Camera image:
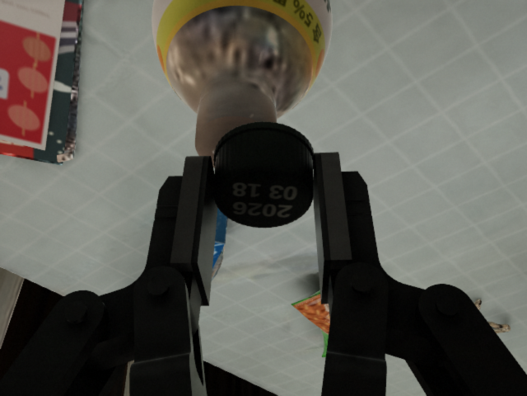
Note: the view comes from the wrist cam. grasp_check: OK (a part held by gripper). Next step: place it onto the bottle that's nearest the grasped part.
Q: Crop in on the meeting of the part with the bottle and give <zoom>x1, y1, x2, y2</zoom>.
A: <zoom>170, 30, 430, 290</zoom>
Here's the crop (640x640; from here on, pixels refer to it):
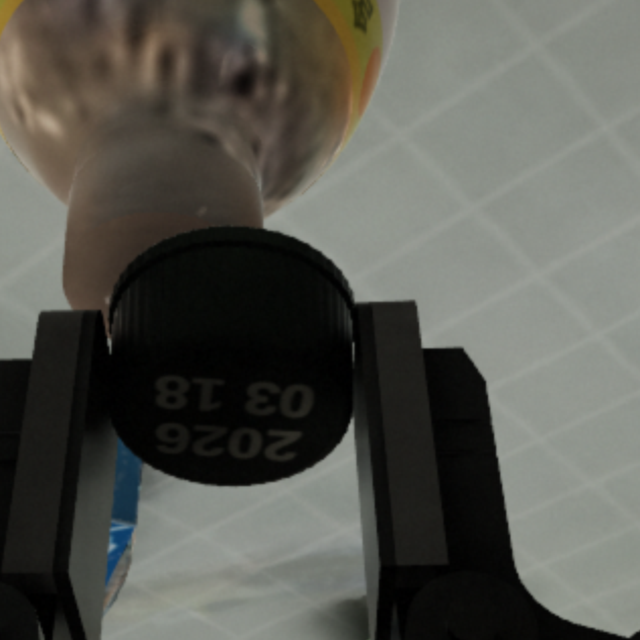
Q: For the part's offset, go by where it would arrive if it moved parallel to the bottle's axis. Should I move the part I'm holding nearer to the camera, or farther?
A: I should move it nearer.
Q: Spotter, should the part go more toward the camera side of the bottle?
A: Yes
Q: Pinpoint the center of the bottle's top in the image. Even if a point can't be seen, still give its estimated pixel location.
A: (161, 285)
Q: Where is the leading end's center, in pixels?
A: (232, 314)
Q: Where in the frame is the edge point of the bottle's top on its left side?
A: (60, 282)
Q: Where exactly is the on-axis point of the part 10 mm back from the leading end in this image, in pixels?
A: (231, 376)
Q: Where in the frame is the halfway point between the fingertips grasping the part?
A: (231, 396)
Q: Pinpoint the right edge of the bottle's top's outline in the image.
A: (262, 289)
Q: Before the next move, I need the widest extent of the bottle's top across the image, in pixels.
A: 199
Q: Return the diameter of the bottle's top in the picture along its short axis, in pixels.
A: 139
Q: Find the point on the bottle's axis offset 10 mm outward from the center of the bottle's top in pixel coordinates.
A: (158, 345)
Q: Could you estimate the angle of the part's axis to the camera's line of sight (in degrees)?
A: 47
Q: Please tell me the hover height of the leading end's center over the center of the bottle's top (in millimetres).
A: 3.9
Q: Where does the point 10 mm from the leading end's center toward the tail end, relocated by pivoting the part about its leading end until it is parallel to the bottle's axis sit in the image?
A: (232, 375)
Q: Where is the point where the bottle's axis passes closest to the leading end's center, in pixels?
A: (160, 308)
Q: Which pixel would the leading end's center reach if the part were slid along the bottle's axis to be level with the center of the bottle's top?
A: (232, 291)
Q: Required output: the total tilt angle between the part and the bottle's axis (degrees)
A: 0
